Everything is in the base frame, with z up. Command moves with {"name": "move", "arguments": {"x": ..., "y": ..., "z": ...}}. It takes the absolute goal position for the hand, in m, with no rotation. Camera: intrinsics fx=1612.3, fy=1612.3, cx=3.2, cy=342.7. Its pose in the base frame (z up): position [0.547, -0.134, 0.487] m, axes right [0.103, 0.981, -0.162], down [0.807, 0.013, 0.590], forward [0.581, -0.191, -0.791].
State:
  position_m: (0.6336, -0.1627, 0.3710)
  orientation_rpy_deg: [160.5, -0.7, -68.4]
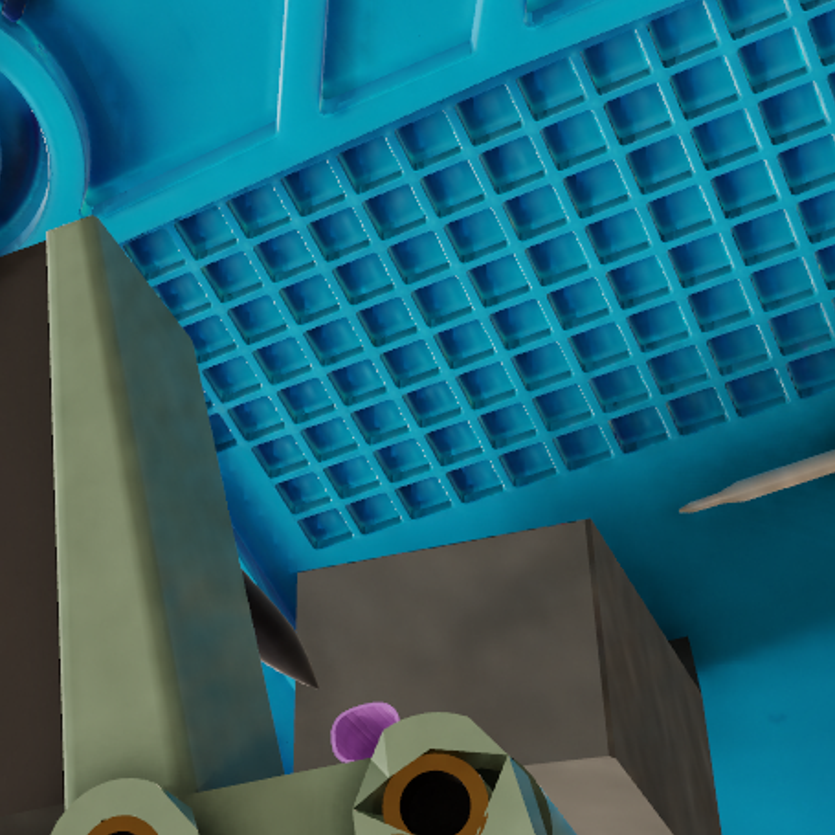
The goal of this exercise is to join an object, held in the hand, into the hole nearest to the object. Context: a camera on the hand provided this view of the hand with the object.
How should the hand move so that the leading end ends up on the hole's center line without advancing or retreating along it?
{"name": "move", "arguments": {"x": 0.6333, "y": -0.1608, "z": 0.3730}}

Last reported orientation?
[160.5, -0.7, -68.4]
